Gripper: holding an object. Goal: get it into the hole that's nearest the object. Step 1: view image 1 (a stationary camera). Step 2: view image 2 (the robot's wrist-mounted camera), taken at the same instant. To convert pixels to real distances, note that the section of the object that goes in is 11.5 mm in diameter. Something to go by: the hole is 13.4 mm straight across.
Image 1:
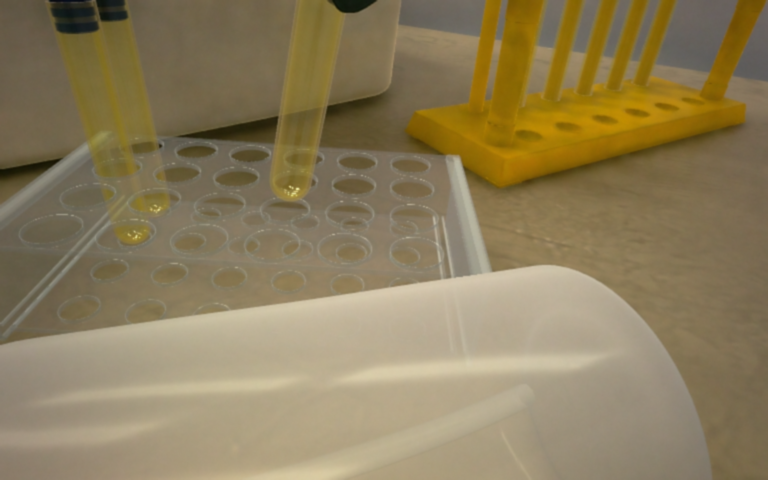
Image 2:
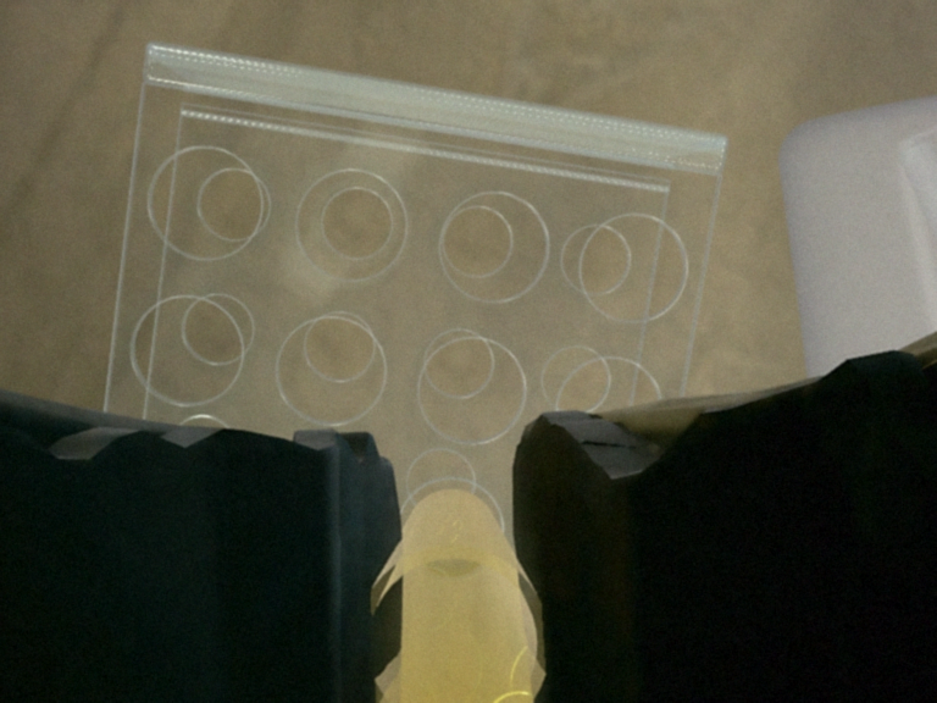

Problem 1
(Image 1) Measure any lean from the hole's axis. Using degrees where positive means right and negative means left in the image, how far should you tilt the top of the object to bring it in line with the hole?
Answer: -11°

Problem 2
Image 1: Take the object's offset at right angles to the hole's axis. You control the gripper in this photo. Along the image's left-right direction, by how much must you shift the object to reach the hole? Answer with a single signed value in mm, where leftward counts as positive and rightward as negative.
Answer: +1 mm

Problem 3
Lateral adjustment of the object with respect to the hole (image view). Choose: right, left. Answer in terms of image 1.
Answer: Left

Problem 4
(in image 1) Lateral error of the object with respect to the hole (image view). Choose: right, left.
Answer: Right

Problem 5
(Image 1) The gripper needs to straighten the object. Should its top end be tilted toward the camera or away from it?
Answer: toward

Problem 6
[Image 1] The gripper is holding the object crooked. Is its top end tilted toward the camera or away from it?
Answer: away
